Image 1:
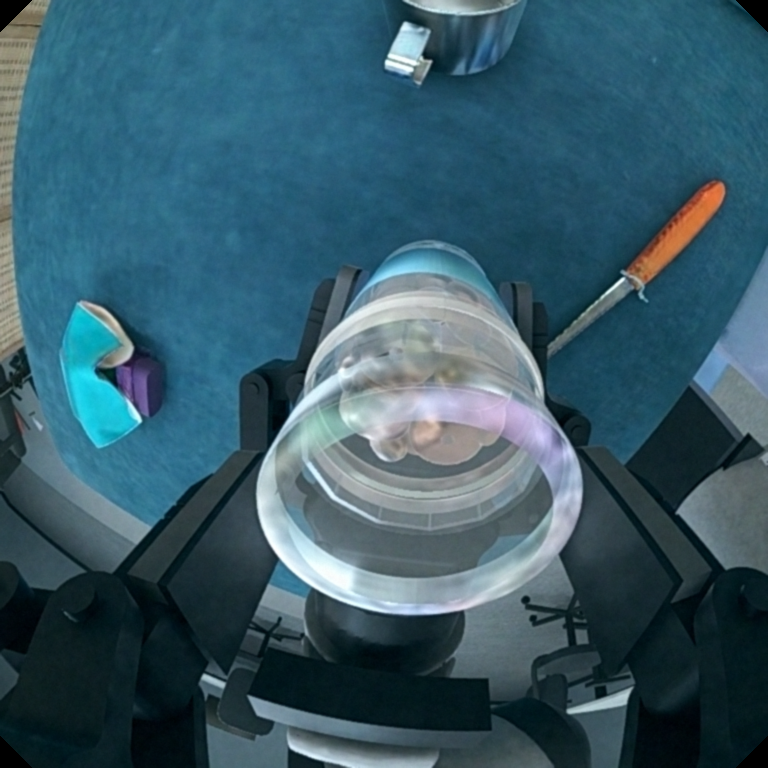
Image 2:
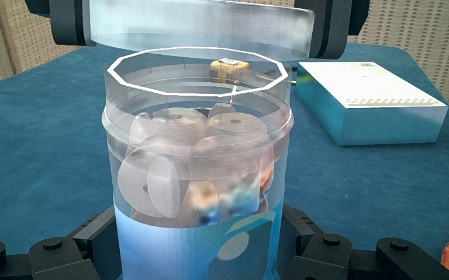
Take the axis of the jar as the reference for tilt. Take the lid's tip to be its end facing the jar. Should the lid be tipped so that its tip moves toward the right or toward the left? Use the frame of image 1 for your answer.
Its tip should move toward the right.

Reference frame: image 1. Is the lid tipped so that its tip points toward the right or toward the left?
Its tip points toward the left.

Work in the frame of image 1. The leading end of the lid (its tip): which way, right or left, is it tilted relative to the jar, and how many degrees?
Left, 5°

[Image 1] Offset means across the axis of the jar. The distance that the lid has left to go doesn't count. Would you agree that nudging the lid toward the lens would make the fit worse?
No

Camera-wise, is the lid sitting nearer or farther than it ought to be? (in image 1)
farther

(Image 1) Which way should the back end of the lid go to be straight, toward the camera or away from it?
Away from the camera, by 7°.
